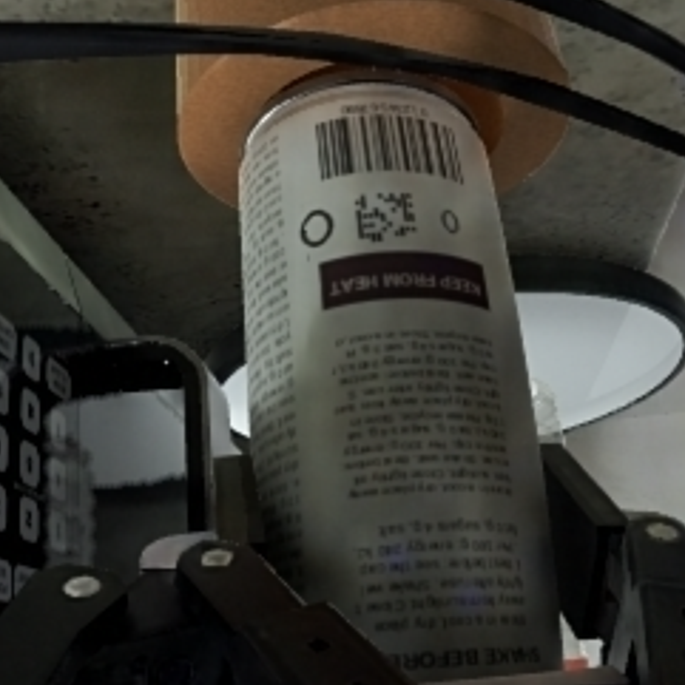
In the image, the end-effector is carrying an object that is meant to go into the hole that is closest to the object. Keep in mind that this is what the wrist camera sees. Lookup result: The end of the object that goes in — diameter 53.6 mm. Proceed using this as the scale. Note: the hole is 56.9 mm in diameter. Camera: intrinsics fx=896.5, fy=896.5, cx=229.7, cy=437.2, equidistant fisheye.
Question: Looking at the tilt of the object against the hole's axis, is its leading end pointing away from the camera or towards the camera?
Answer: Away
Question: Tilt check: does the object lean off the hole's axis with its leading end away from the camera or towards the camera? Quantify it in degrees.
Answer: Away, 3.6°
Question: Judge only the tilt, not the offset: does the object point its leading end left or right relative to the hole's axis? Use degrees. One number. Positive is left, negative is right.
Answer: -0.2
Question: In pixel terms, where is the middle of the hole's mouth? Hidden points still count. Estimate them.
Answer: (378, 136)
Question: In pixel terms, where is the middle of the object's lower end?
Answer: (360, 148)
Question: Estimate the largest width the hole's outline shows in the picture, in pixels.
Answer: 258 px
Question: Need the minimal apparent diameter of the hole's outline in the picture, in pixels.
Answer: 145 px
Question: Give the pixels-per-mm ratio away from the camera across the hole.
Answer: 2.5
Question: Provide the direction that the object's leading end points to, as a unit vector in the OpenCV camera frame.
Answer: [-0.03, -0.94, 0.33]
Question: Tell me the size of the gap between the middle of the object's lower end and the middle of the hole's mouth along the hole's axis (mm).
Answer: 2 mm
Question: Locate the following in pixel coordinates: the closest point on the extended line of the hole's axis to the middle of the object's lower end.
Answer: (379, 145)
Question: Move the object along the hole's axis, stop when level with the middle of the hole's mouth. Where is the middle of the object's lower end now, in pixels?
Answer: (358, 139)
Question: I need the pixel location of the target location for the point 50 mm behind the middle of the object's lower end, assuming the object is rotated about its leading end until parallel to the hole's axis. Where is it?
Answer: (385, 360)
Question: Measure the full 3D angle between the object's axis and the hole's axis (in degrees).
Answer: 3.6°
